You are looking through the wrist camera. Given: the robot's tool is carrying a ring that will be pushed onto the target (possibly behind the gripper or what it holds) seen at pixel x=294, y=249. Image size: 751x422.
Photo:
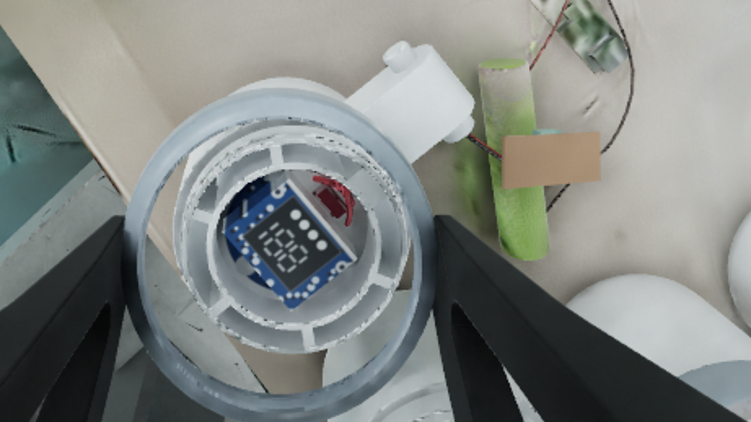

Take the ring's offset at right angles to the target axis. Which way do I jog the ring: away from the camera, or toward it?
away

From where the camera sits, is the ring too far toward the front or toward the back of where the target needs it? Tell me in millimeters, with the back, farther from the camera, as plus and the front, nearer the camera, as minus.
-11 mm

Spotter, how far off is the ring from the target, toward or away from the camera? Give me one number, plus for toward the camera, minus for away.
+11 mm

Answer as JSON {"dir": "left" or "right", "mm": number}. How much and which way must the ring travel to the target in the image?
{"dir": "right", "mm": 3}

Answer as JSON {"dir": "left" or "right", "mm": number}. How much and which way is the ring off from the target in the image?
{"dir": "left", "mm": 3}

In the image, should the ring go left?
No

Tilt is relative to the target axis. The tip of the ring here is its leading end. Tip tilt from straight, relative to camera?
12° away from the camera.

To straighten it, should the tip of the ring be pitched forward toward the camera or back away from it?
The tip should be pitched forward toward the camera.

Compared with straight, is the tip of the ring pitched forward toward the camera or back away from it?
The tip is pitched back away from the camera.
